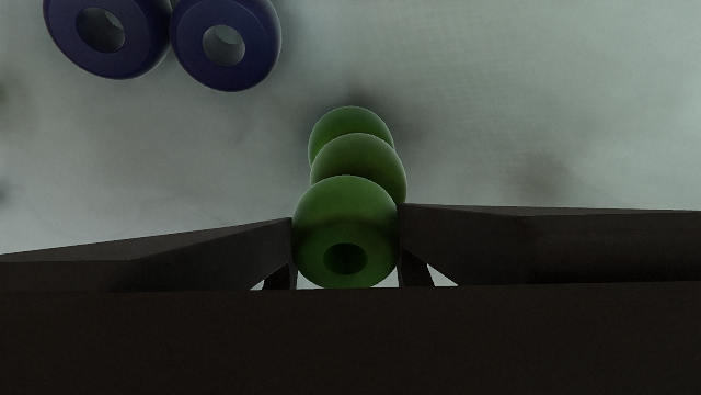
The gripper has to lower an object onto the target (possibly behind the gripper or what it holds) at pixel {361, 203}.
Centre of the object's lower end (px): (346, 211)
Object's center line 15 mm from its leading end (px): (345, 249)
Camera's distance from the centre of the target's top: 12.0 cm
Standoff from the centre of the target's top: 3.5 mm
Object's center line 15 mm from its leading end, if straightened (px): (352, 250)
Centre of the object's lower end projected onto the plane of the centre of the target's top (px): (345, 203)
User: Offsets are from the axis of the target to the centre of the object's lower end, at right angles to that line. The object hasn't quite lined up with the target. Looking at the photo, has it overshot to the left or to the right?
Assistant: It has overshot to the left.
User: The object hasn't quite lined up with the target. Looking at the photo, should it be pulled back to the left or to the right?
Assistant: It should be pulled back to the right.
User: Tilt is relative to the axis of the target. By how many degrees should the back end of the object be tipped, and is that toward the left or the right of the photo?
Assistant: 6°, toward the right.
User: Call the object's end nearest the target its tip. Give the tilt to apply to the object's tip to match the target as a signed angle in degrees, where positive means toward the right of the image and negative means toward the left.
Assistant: -6°
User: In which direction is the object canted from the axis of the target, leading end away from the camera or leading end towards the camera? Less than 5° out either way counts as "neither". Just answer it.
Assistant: neither
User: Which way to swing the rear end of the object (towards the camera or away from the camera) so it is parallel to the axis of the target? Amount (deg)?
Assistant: Away, 2°
